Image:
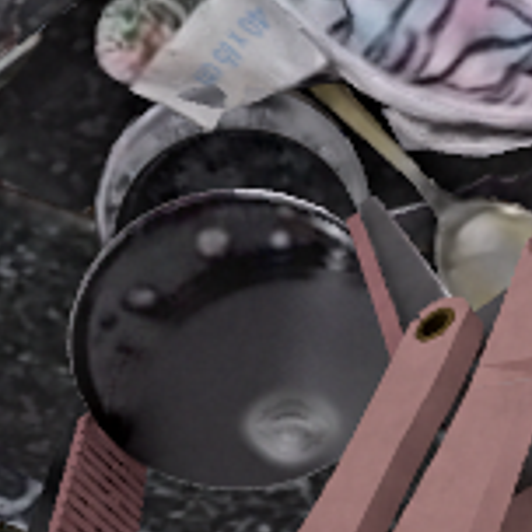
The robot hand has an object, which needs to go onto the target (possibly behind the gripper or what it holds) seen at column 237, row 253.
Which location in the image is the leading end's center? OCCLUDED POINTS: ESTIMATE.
(237, 348)

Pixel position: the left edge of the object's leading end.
(71, 349)

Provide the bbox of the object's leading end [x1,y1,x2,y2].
[71, 187, 403, 481]

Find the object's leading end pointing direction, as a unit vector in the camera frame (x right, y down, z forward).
[0.06, -0.49, 0.87]

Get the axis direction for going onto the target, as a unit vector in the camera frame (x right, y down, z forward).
[0.08, -0.50, 0.86]

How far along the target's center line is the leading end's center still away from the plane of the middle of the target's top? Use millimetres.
63.0 mm

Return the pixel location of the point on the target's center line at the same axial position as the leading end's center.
(237, 373)

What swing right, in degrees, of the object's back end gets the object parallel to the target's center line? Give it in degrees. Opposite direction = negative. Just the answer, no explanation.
-1

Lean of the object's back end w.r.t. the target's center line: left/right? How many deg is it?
right, 1°

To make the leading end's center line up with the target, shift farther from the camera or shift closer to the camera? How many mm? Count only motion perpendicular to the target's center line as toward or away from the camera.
farther, 6.3 mm

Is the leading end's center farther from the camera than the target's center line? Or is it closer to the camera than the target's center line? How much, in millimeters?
closer, 6.3 mm
